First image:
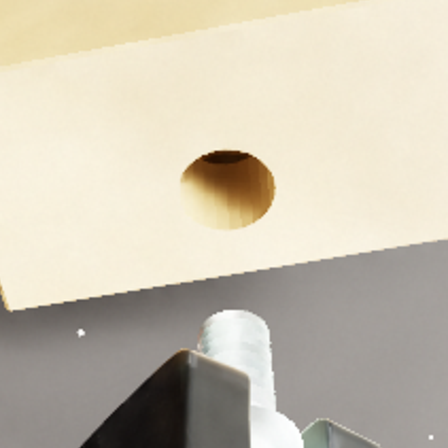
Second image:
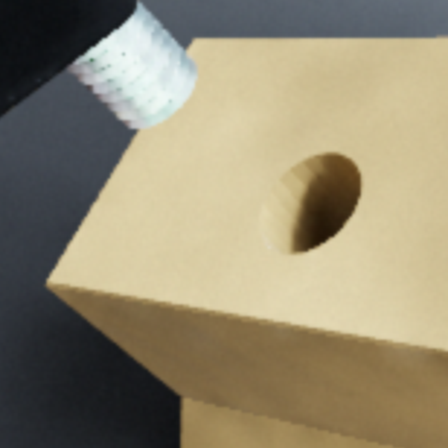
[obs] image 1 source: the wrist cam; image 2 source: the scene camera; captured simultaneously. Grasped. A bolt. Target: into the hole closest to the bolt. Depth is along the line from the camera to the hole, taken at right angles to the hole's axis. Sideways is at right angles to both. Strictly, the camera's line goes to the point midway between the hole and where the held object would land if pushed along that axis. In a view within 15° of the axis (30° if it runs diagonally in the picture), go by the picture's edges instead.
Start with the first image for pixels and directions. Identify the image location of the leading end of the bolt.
(233,337)

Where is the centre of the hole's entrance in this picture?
(226,190)

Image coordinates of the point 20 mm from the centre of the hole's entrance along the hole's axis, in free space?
(232,300)

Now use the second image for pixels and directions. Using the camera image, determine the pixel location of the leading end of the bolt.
(158,90)

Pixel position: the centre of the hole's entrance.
(310,202)

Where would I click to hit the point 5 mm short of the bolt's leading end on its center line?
(122,54)

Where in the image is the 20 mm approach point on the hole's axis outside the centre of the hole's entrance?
(195,72)

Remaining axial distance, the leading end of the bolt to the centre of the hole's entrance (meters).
0.022 m

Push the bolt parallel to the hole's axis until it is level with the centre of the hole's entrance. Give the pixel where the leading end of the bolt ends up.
(290,233)

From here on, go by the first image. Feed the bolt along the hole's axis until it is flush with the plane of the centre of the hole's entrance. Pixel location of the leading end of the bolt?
(227,215)

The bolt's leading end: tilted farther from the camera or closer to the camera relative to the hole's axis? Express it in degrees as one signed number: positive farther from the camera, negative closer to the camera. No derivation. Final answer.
-2

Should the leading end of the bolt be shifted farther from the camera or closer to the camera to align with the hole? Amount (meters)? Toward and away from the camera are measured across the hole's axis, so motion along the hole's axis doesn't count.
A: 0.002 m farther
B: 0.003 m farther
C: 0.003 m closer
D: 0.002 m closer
C

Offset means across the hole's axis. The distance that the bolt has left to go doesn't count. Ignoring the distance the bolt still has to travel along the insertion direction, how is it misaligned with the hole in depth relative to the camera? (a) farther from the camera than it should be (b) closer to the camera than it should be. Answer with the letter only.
a

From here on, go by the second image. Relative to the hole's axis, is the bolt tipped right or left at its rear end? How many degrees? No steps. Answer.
left, 1°
